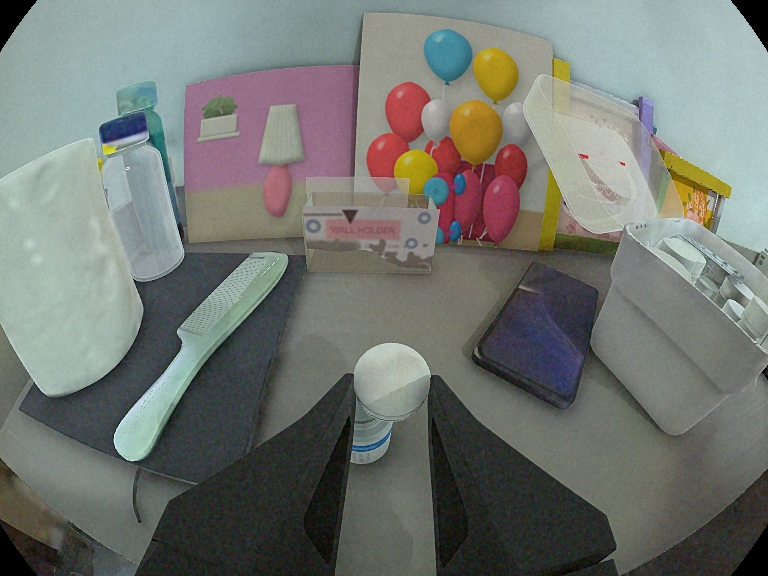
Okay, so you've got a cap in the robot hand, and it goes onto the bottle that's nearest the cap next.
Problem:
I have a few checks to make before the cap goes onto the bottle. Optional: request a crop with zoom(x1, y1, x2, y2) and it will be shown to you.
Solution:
zoom(310, 290, 520, 500)
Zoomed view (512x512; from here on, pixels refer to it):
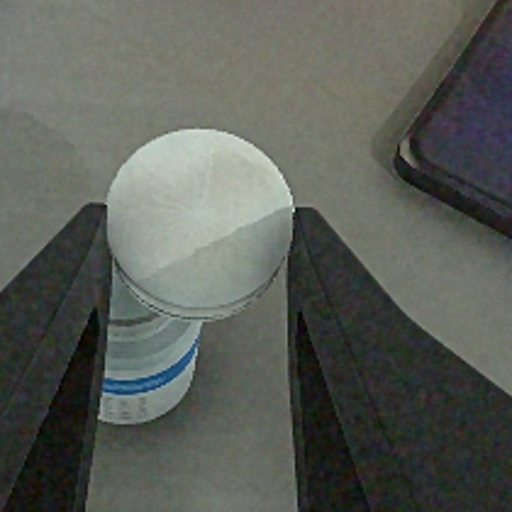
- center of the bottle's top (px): (123, 272)
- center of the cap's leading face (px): (197, 234)
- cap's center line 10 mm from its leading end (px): (199, 218)
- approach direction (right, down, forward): [-0.04, 0.79, 0.61]
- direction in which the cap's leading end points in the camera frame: [-0.01, 0.52, 0.85]
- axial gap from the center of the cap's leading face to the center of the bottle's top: 15 mm
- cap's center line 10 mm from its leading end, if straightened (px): (201, 196)
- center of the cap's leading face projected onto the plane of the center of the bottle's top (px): (191, 282)
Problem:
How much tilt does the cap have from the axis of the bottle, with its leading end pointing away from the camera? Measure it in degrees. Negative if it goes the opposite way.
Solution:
21.1
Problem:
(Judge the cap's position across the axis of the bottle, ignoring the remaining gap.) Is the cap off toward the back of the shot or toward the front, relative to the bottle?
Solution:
Toward the front
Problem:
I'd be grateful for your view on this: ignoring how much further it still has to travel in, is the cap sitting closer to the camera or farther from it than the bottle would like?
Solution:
closer
